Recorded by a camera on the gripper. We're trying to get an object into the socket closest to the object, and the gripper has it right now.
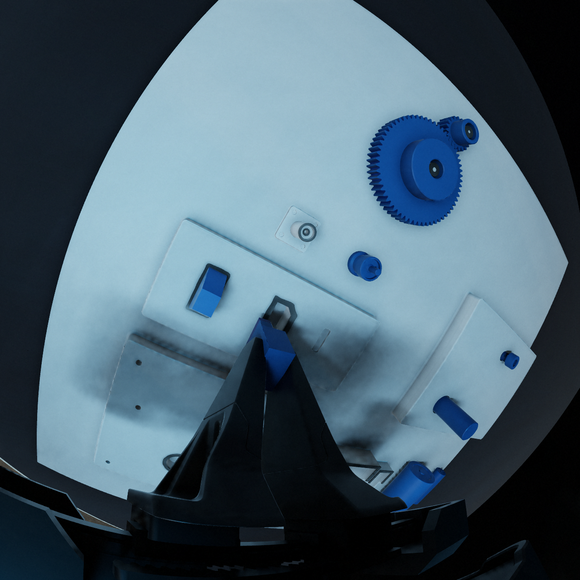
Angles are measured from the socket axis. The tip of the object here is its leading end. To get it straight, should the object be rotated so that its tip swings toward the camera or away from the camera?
Away from the camera

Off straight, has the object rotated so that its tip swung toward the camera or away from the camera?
Toward the camera
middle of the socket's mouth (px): [277, 322]
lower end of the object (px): [259, 334]
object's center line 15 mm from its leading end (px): [265, 353]
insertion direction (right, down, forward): [-0.24, -0.29, 0.93]
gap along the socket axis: 7 mm
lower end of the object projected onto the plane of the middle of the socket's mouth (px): [257, 328]
